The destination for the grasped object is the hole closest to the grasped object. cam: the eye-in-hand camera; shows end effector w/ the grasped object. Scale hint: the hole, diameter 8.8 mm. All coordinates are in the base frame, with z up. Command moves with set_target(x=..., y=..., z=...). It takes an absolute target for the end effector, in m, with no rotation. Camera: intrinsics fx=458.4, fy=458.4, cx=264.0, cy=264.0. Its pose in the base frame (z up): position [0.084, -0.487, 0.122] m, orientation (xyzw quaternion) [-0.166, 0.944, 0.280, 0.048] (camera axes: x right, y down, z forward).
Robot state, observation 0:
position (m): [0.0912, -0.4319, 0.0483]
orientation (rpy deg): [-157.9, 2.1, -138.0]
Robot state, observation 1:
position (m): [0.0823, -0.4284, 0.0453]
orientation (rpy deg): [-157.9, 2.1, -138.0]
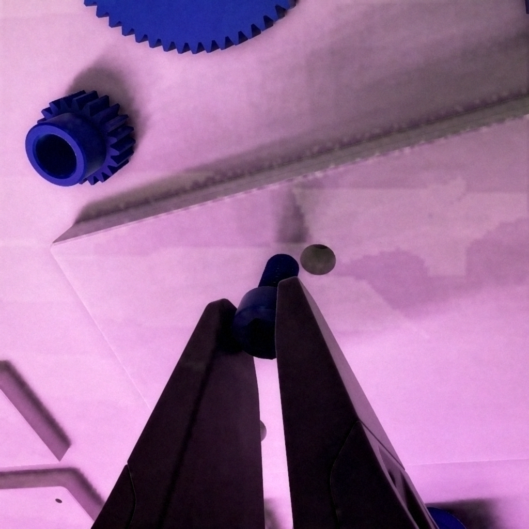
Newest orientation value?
[-157.9, 2.1, -138.0]

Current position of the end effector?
[0.0823, -0.4284, 0.0453]

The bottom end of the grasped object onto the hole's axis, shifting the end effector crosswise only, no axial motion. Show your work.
Now at [0.0823, -0.4284, 0.0453]
Move by [-0.0079, -0.0024, 0.0000]
x: 0.0823 - 0.0079 = 0.0744
y: -0.4284 - 0.0024 = -0.4308
z: 0.0453 + 0.0000 = 0.0453
So: set_target(x=0.0744, y=-0.4308, z=0.0453)

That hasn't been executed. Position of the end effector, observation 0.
[0.0912, -0.4319, 0.0483]
